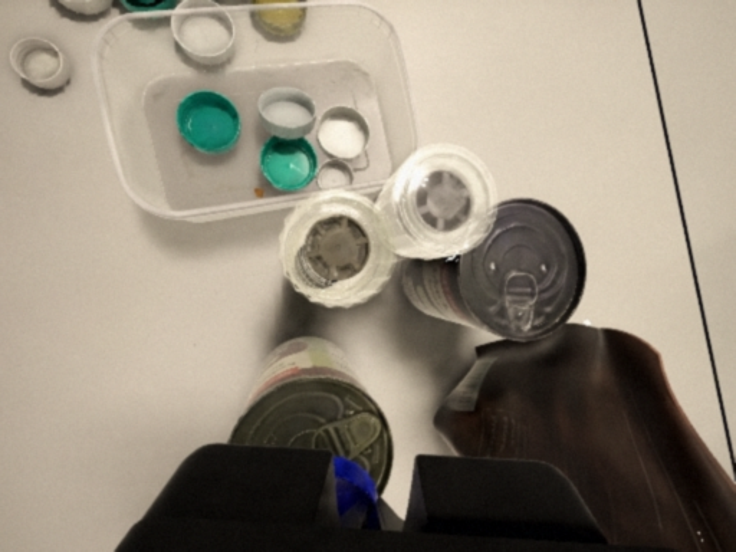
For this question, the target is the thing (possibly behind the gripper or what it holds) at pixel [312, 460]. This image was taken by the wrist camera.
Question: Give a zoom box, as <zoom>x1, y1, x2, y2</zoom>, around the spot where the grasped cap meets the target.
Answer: <zoom>90, 242, 400, 552</zoom>
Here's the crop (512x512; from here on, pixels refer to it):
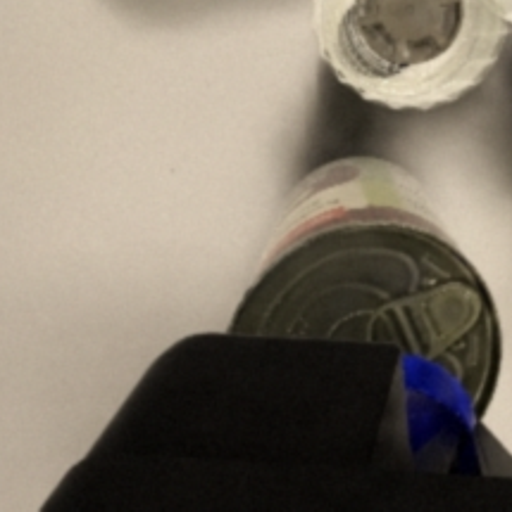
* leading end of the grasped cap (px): [397, 418]
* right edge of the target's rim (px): [498, 332]
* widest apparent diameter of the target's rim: 289 px
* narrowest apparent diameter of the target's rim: 257 px
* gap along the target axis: 9.9 mm
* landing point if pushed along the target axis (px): [393, 395]
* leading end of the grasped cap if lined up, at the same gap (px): [369, 382]

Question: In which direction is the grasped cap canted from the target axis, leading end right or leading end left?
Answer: right

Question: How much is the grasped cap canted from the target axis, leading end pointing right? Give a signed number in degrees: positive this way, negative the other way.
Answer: 14.4

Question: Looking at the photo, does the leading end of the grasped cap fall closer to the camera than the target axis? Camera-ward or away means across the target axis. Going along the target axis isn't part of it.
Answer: no

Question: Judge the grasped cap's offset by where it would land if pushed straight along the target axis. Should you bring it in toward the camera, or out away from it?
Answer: In toward the camera

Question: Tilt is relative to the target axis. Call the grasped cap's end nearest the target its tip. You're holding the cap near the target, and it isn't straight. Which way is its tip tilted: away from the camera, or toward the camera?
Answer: toward

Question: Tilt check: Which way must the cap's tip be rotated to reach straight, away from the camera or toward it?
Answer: The tip must be rotated 10.0° away from the camera.

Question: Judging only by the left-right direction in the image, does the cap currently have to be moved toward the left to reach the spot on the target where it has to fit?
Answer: Yes

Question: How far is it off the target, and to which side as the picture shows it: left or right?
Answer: 5.8 mm to the right
